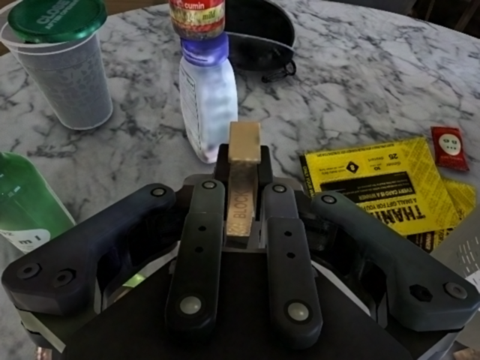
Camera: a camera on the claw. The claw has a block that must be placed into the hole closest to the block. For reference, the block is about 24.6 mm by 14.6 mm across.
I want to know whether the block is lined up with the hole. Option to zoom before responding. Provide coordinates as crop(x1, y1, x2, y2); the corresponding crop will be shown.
crop(80, 120, 320, 360)
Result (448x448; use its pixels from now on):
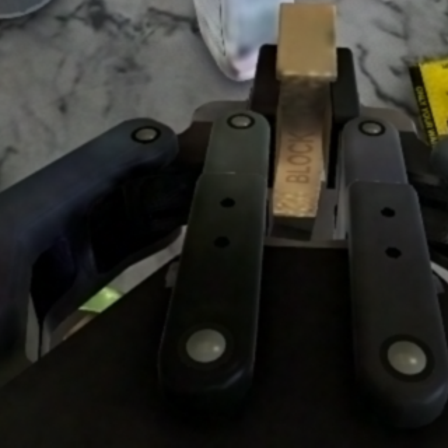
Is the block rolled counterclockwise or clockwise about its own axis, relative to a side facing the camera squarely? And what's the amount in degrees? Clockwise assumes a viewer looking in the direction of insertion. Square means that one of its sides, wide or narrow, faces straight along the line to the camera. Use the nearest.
Counterclockwise, 2.8°
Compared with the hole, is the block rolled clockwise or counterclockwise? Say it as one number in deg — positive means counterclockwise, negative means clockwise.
12.7
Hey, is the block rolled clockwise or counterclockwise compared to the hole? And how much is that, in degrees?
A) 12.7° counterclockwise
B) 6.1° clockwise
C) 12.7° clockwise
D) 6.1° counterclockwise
A
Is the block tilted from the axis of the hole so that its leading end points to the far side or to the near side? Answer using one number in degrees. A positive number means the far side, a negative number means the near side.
0.1
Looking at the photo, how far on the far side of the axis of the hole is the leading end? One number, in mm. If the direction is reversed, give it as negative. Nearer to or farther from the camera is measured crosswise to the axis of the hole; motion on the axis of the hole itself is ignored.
-8
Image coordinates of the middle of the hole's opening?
(289, 221)
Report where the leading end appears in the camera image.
(295, 185)
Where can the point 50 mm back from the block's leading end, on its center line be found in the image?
(302, 98)
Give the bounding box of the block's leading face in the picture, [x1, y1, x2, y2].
[272, 154, 316, 218]
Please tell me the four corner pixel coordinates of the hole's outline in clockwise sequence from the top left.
(275, 184), (321, 195), (304, 261), (255, 248)
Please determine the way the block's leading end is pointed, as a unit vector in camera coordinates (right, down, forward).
[-0.04, 0.59, 0.81]
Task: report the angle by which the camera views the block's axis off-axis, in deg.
29.2°
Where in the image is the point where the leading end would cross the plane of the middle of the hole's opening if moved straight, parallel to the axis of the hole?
(290, 238)
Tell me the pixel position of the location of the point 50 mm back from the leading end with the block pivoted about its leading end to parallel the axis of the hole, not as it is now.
(302, 98)
